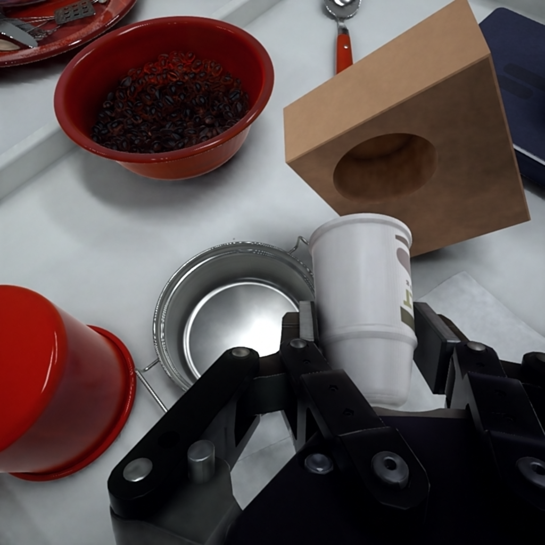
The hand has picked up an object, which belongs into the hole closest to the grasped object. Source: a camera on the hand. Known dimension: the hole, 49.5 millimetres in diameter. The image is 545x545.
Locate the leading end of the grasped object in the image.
(358, 242)
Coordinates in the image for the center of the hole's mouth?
(384, 172)
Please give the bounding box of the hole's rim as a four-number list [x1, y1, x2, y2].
[332, 133, 438, 203]
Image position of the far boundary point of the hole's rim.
(387, 202)
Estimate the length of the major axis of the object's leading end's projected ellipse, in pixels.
103 px
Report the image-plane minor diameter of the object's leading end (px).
53 px
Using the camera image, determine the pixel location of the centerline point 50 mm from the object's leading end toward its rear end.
(366, 349)
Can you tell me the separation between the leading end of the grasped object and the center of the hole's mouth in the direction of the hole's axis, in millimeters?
36.2 mm
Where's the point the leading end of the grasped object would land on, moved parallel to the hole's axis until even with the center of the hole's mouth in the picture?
(350, 181)
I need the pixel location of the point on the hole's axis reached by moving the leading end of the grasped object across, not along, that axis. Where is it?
(396, 235)
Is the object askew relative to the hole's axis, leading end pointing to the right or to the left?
right
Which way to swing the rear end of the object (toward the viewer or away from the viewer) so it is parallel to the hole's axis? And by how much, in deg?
away, 1 degree
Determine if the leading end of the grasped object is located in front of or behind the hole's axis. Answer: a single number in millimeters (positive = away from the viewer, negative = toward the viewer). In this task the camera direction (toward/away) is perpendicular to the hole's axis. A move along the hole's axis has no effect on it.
0.7
